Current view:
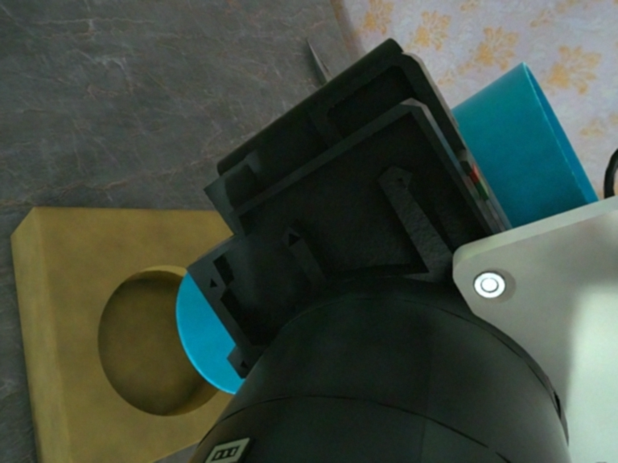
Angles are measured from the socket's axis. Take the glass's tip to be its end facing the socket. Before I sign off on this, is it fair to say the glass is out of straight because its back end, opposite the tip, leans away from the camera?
Yes

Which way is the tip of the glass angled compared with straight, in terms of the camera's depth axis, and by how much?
Toward the camera, 5.2°

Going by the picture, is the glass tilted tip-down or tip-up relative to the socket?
tip-down

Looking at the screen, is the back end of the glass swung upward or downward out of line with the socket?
upward

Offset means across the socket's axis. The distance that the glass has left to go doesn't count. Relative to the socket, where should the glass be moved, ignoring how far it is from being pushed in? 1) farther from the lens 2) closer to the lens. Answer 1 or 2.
2

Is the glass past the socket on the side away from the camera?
Yes

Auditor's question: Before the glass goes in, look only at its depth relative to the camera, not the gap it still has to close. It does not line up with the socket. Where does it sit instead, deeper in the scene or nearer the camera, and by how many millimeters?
Deeper in the scene, 21.3 mm
